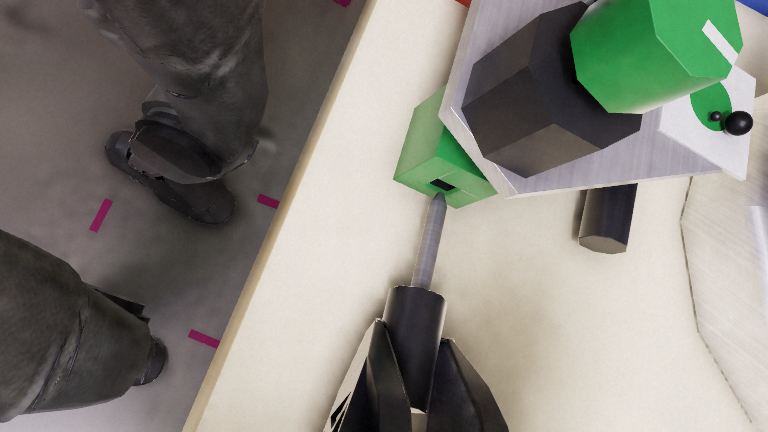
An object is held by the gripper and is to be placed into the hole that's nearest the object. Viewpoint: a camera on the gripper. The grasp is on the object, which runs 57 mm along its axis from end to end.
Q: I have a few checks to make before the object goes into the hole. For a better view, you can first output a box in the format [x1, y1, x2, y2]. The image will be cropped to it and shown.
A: [350, 170, 490, 310]
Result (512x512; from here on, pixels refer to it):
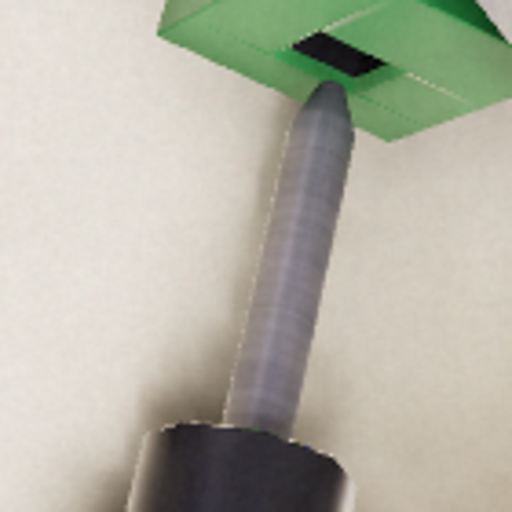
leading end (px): [332, 83]
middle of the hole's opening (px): [338, 60]
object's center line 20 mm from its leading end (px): [278, 333]
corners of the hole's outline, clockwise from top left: [284, 53], [323, 33], [394, 66], [353, 86]
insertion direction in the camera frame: [0.29, -0.90, 0.32]
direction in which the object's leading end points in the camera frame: [0.23, -0.90, 0.37]
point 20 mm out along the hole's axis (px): [266, 307]
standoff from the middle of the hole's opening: 0.002 m
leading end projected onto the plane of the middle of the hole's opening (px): [339, 60]
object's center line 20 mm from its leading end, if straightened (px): [259, 333]
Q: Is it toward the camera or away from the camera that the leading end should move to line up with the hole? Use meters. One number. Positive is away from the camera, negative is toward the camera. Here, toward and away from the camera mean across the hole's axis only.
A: 0.000
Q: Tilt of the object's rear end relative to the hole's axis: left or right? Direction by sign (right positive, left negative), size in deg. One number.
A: 4
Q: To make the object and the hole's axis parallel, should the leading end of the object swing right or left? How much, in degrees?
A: right, 4°
